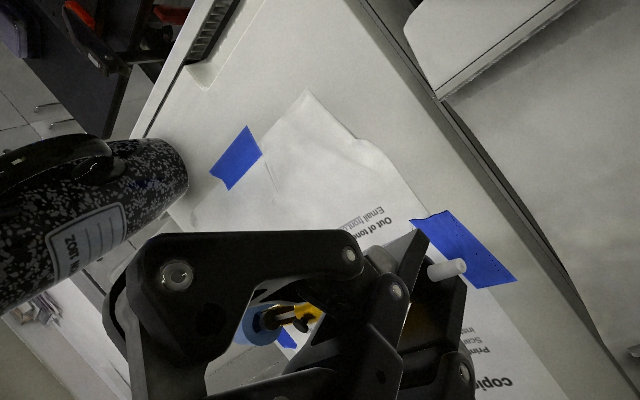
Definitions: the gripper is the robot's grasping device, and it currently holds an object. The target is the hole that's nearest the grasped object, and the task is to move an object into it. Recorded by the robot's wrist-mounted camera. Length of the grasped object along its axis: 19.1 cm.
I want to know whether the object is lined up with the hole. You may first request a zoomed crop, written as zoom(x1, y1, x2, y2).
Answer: zoom(210, 280, 310, 380)
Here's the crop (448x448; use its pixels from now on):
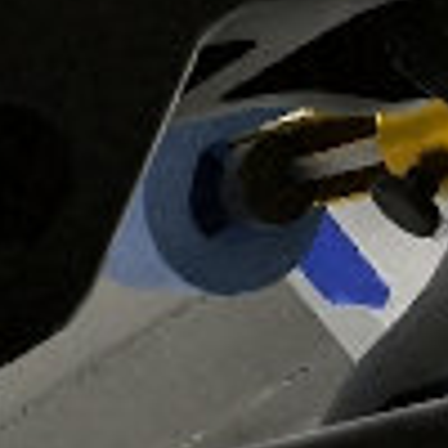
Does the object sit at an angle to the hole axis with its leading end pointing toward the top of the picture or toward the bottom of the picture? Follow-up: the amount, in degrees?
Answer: down, 3°
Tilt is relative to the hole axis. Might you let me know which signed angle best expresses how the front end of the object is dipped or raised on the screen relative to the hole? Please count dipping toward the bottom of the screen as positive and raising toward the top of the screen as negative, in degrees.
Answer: +3°
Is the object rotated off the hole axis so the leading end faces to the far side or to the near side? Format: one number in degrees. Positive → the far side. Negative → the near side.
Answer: -1
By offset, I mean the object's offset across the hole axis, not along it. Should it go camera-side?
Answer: Yes.
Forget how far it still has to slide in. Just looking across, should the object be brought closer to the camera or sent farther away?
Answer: closer
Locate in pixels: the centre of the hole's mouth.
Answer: (238, 189)
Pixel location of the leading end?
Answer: (262, 178)
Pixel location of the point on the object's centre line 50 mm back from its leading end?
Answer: (379, 145)
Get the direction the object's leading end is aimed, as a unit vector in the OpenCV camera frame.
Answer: [-0.49, 0.39, 0.78]
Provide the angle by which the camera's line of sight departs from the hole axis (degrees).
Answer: 19°
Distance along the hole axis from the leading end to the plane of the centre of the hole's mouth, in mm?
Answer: 7.2 mm
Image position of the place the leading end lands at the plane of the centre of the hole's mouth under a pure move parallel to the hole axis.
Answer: (248, 180)
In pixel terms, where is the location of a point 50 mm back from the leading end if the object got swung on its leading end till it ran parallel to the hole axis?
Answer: (375, 163)
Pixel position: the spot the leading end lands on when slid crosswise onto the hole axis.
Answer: (251, 188)
